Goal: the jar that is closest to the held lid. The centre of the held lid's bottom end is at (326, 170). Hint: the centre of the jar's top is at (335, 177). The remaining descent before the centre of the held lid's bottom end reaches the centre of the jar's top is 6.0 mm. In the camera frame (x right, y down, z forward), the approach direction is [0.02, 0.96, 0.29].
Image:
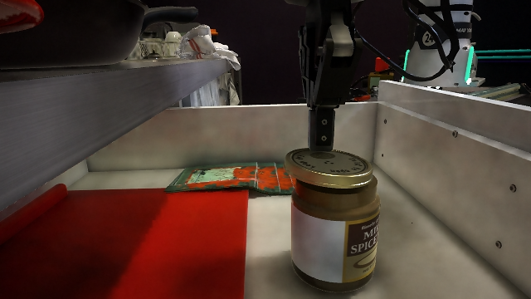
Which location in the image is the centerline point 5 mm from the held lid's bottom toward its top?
(327, 164)
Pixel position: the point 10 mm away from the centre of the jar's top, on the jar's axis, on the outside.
(336, 166)
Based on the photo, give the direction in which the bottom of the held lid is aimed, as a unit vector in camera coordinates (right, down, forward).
[-0.07, 0.95, 0.29]
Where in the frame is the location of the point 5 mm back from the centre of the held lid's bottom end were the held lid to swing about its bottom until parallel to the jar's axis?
(327, 164)
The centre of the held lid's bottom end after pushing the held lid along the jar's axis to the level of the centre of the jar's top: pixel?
(326, 177)
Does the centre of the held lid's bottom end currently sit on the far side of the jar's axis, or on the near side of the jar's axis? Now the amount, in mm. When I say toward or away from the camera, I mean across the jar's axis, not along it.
Can't tell exactly from this view: somewhere between 2 mm to the near side and 8 mm to the far side. A closer look or another angle would help.
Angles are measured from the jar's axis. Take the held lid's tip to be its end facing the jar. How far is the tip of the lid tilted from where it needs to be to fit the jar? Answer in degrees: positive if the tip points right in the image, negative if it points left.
-5°
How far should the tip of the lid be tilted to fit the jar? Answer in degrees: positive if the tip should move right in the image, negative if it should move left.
+5°
